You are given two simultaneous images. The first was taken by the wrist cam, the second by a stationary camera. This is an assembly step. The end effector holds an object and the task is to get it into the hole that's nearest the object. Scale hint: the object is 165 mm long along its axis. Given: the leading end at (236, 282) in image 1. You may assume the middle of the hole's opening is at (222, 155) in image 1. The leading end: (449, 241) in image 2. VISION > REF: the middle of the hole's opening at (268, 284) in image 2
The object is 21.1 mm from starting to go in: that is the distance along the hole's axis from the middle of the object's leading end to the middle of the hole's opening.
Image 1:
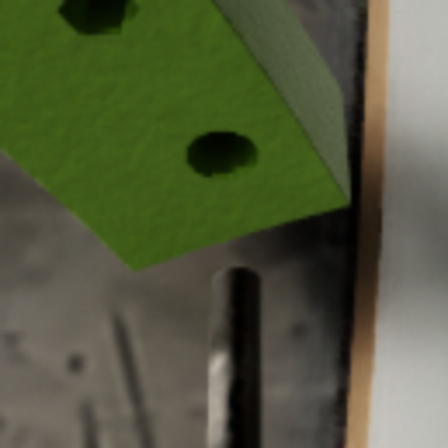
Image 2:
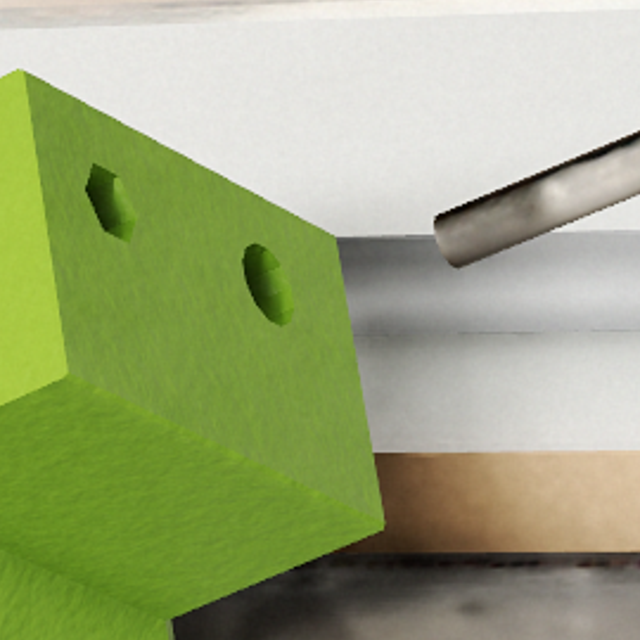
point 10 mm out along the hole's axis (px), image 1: (220, 199)
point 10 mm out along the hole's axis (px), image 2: (338, 253)
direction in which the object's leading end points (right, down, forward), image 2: [-0.81, 0.37, 0.45]
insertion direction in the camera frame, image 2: [-0.79, 0.38, 0.47]
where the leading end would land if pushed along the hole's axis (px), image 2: (301, 306)
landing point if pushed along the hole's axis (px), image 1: (238, 185)
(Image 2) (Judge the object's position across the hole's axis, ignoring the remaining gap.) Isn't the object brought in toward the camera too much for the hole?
No
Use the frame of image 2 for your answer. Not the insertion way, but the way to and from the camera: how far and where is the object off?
5.4 mm too far from the camera
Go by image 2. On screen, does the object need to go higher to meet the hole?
Yes
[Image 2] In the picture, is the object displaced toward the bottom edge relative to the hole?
Yes
